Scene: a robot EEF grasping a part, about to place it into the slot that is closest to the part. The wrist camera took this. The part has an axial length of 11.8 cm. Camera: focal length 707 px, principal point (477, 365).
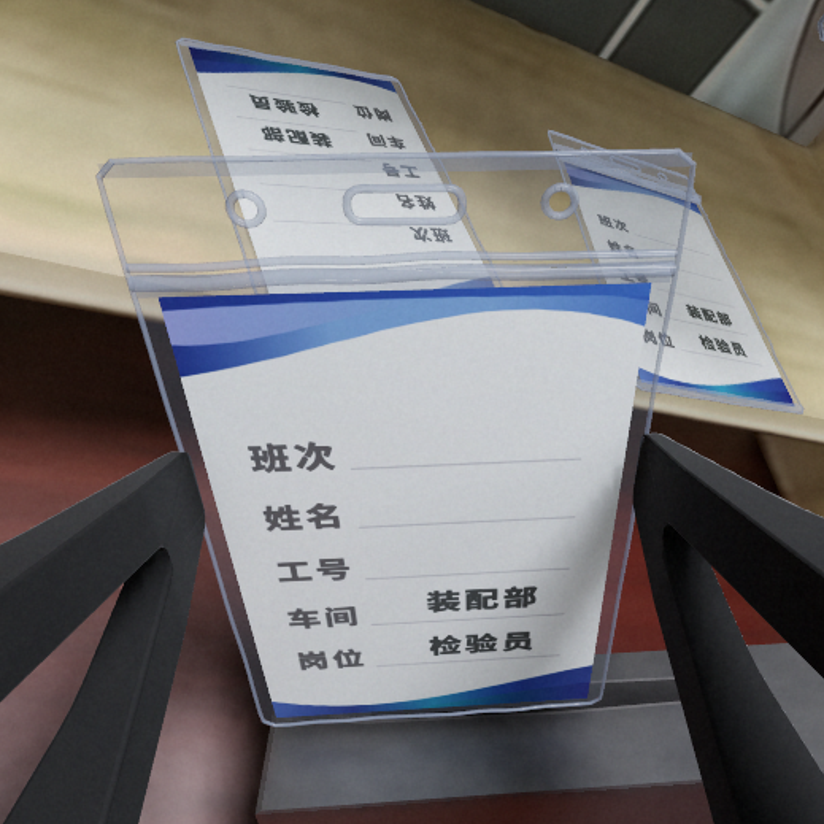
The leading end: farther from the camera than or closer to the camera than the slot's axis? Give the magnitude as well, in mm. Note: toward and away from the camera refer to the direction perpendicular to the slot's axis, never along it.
5.8 mm closer
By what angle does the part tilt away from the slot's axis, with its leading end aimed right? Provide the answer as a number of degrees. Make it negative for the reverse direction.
1
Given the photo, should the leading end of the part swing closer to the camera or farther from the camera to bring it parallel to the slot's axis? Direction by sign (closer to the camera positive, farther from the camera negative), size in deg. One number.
-1
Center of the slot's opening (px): (542, 698)
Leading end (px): (434, 715)
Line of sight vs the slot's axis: 30°
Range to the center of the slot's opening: 16.9 cm
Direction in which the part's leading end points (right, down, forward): [0.00, 0.83, 0.56]
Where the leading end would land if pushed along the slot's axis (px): (434, 719)
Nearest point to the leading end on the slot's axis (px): (543, 694)
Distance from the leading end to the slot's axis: 23.6 mm
